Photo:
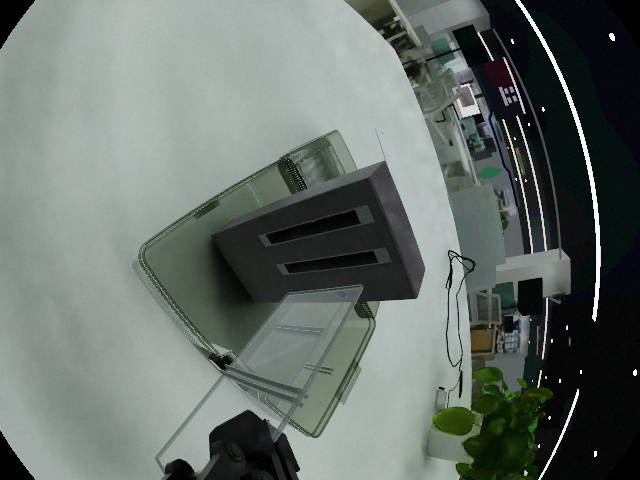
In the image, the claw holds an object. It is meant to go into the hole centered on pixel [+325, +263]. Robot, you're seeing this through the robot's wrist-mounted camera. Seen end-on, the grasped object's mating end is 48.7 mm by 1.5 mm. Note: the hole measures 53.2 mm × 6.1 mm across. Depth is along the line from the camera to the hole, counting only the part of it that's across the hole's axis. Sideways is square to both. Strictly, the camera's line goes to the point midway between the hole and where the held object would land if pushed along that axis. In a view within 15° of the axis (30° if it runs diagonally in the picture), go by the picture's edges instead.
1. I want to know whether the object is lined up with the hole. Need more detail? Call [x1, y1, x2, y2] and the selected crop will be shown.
[110, 160, 430, 480]
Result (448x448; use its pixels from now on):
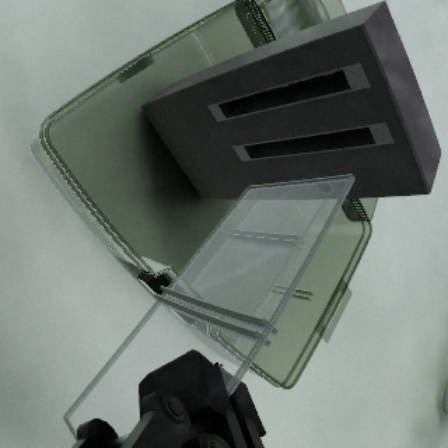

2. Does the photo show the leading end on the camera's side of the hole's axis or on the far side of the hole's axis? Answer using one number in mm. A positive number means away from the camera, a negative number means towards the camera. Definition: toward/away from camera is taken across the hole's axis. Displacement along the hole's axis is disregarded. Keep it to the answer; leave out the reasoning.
11.6

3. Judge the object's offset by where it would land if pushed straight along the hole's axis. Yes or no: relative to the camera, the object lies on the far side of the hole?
Yes
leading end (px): (295, 182)

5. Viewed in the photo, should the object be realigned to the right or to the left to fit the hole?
Left

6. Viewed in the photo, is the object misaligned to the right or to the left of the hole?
Right
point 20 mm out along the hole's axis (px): (270, 185)
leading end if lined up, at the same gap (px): (294, 155)

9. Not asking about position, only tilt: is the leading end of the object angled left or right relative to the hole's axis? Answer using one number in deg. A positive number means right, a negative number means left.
-1
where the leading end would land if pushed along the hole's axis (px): (302, 172)
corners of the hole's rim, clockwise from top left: (243, 146), (368, 127), (376, 143), (251, 158)
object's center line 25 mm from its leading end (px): (259, 236)
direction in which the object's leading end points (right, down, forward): [0.45, -0.54, 0.71]

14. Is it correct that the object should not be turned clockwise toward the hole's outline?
No

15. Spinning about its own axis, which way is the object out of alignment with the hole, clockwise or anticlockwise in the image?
It's out anticlockwise.

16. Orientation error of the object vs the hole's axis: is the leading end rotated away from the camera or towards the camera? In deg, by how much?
0 degrees
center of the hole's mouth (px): (301, 145)
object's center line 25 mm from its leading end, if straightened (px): (257, 235)

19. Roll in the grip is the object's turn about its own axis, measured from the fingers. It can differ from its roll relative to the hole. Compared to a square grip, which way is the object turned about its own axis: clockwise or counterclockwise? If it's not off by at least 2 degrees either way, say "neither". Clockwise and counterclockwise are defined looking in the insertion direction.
neither
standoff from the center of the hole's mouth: 5.3 mm
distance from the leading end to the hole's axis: 13.0 mm
